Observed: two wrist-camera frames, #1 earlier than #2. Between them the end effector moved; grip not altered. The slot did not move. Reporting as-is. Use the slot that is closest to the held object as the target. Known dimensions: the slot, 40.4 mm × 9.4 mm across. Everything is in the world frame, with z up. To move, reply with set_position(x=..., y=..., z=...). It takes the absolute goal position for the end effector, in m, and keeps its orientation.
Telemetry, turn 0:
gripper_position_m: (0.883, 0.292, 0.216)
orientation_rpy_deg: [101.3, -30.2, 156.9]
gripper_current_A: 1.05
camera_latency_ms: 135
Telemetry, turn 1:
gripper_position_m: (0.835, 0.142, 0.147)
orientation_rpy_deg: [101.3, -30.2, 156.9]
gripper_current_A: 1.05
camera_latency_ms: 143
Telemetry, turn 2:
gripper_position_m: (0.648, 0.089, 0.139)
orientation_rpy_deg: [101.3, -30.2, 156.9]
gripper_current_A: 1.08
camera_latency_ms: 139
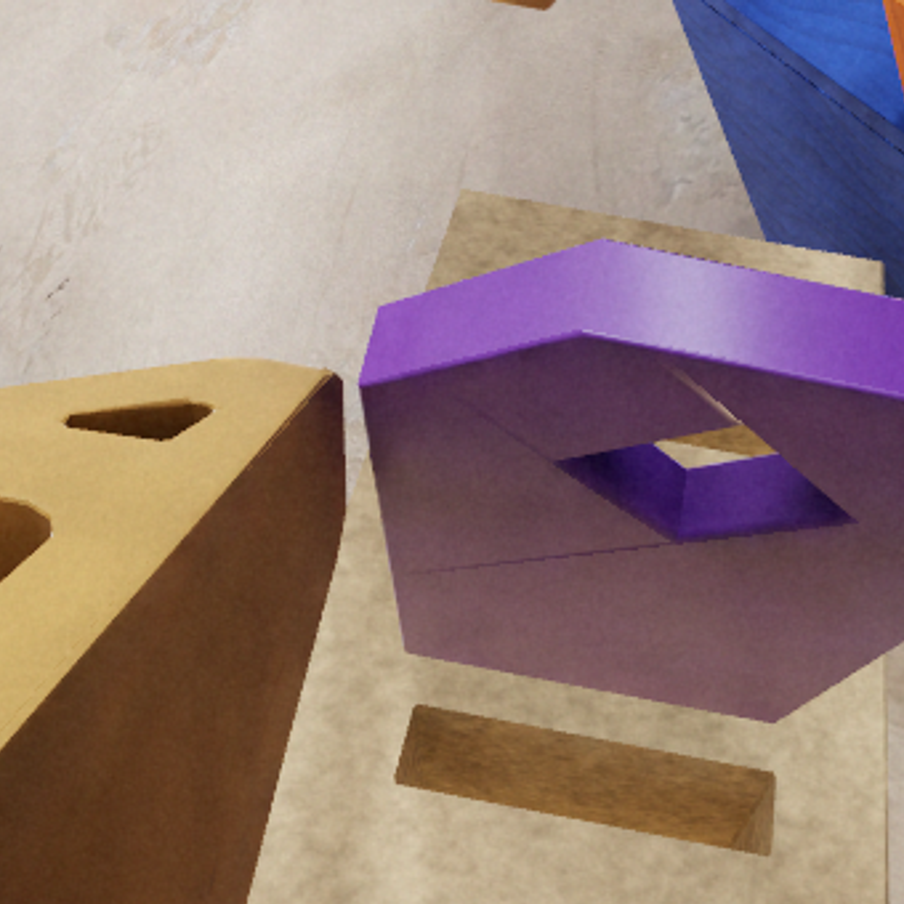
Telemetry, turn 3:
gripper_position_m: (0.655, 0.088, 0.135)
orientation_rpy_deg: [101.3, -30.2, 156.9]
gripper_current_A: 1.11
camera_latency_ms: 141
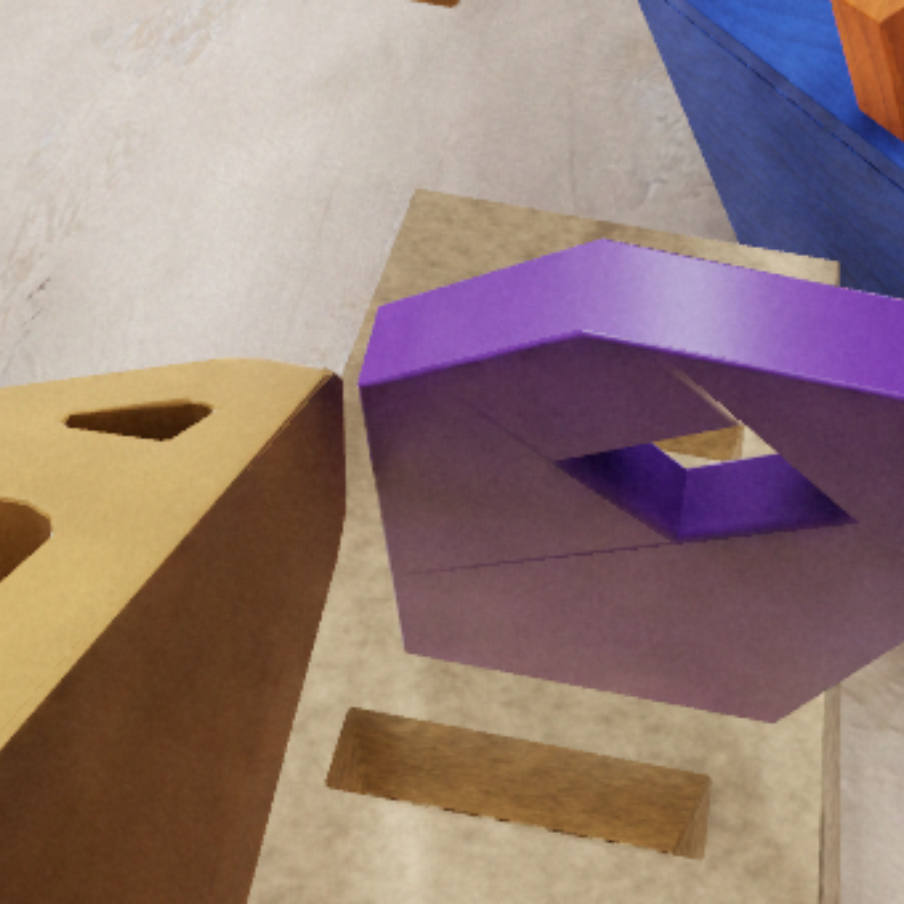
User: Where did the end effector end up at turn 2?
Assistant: (0.648, 0.089, 0.139)
